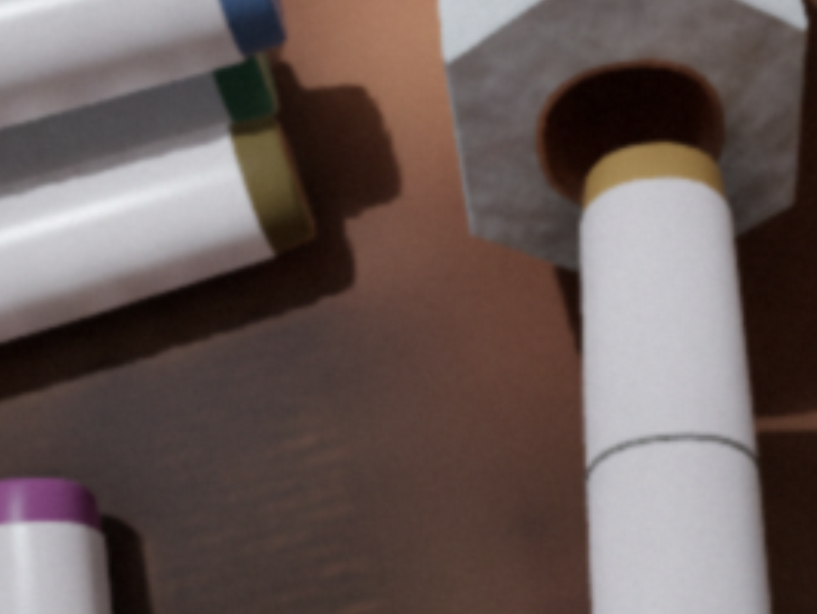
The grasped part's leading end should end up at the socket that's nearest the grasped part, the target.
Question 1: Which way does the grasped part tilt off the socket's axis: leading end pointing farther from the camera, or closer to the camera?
closer
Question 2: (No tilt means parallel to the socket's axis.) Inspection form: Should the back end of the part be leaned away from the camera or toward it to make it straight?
The back end should be leaned 5° toward the camera.
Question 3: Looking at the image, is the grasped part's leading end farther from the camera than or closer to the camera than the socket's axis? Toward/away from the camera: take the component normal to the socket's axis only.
farther
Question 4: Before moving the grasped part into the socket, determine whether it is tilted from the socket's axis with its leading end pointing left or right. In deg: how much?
right, 4°
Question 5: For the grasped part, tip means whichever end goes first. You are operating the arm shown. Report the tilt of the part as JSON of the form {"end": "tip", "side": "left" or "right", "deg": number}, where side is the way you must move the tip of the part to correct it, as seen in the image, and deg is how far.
{"end": "tip", "side": "left", "deg": 4}
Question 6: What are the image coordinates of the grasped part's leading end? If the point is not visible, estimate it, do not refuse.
(653, 187)
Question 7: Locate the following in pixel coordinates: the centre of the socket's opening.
(630, 138)
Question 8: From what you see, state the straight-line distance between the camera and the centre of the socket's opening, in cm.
16.7 cm
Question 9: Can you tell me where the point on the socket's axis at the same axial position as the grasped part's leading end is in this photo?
(632, 151)
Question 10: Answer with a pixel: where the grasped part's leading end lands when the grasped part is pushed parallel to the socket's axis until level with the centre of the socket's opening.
(651, 174)
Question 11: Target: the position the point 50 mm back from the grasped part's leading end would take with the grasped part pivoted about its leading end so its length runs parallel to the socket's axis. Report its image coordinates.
(718, 578)
